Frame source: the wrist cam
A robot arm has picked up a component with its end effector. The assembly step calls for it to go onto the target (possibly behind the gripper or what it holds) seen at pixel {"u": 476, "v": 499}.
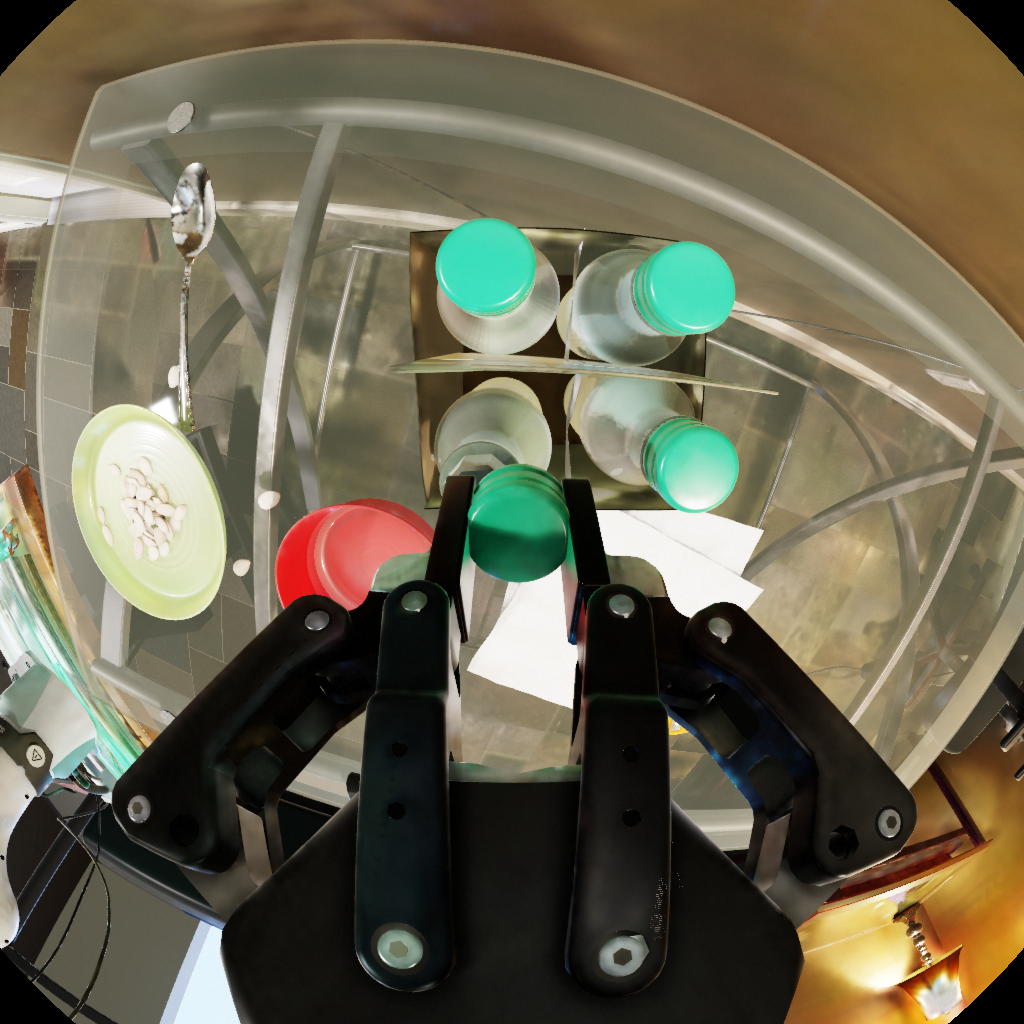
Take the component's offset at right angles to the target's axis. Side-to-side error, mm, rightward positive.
11.7 mm
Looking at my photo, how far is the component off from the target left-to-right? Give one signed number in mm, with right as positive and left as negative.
+11.7 mm
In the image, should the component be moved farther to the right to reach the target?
No
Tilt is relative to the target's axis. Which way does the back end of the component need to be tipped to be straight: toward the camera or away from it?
The back end needs to be tipped toward the camera.
